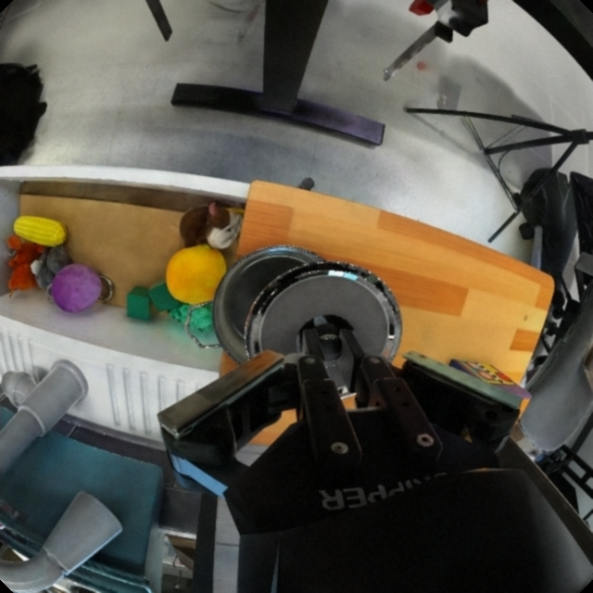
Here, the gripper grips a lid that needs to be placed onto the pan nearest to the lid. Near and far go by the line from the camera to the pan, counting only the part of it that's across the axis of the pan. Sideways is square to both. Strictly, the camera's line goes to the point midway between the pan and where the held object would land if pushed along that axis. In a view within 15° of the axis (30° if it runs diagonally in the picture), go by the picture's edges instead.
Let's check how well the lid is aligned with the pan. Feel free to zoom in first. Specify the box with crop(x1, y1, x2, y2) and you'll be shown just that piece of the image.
crop(190, 180, 510, 500)
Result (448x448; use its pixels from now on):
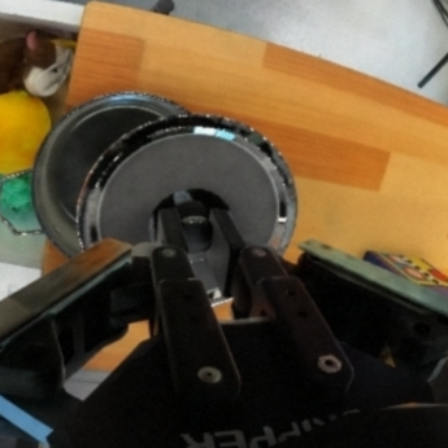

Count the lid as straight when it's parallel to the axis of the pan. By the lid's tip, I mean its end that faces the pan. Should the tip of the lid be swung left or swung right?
It should be swung left.

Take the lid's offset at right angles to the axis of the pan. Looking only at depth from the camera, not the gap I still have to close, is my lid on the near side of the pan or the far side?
It's on the far side.

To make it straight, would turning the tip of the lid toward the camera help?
No

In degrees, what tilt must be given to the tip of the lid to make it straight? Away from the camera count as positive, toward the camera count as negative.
+3°
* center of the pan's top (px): [129, 191]
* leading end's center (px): [190, 223]
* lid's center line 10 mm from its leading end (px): [193, 234]
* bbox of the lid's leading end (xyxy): [78, 113, 294, 307]
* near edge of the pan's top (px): [91, 98]
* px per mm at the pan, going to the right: 2.0
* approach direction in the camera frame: [-0.12, -0.26, 0.96]
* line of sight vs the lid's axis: 30°
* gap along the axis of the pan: 31.0 mm
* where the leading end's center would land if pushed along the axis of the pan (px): [176, 198]
